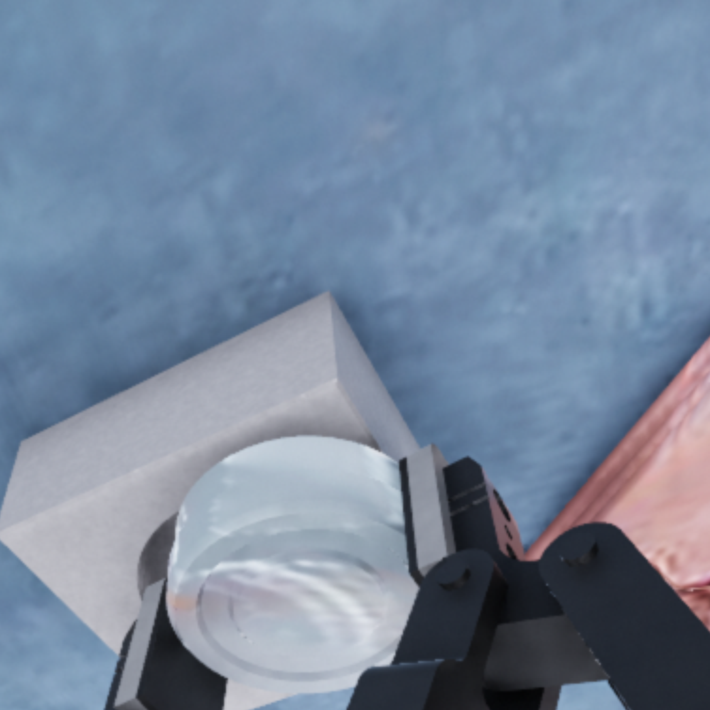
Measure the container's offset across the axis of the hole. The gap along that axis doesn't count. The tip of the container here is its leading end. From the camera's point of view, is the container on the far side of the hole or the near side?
The near side

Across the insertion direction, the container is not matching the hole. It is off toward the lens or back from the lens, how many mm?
Toward the lens, 18 mm.

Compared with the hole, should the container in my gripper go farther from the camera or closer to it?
It should go farther from the camera.

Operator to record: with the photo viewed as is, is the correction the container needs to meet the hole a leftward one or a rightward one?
Leftward

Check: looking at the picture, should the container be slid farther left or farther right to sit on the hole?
Farther left
